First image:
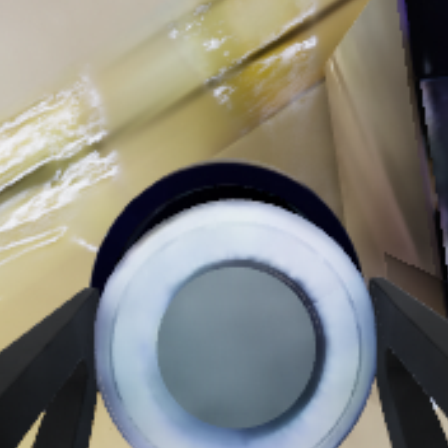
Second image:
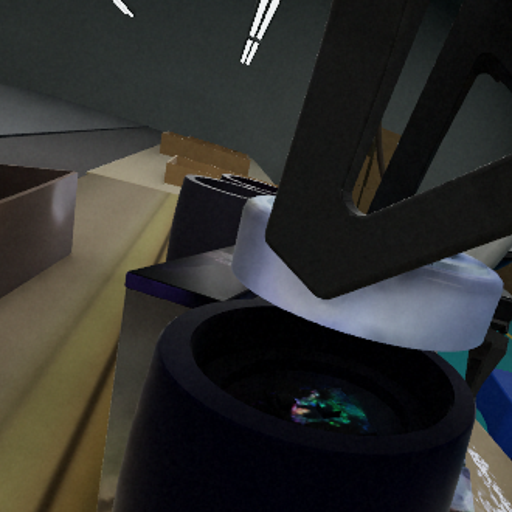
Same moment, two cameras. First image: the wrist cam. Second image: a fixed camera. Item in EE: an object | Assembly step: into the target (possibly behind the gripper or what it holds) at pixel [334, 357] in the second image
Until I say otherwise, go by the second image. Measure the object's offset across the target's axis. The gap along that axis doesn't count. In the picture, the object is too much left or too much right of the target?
Too much right
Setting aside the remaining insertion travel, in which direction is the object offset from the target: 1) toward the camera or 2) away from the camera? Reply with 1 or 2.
2
